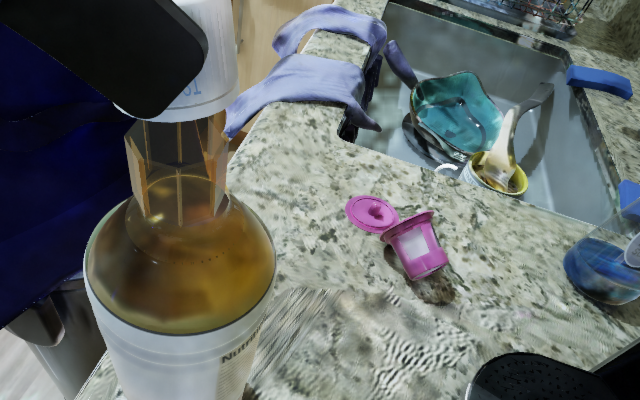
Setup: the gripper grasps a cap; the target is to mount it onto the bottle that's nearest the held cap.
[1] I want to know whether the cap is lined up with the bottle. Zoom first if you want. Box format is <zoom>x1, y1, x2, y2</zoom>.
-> <zoom>100, 0, 290, 190</zoom>
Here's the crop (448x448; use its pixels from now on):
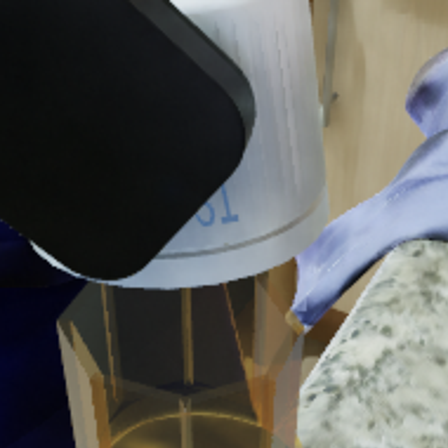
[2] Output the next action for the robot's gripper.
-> Tilt the cap's top 8.2° to the right and 7.7° nearer to the camera, pivoting on its lower end. Move the cap 2 mm nearer to the camera. Then slide it straight on.
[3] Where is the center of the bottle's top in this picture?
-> (185, 323)
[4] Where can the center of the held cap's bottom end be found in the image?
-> (182, 212)
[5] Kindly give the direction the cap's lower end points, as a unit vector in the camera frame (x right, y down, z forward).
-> [-0.04, 0.75, 0.66]
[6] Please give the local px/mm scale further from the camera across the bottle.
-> 5.7
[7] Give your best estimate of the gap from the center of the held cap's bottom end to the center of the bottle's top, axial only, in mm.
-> 13 mm
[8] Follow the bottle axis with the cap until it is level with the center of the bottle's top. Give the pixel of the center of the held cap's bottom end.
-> (186, 310)
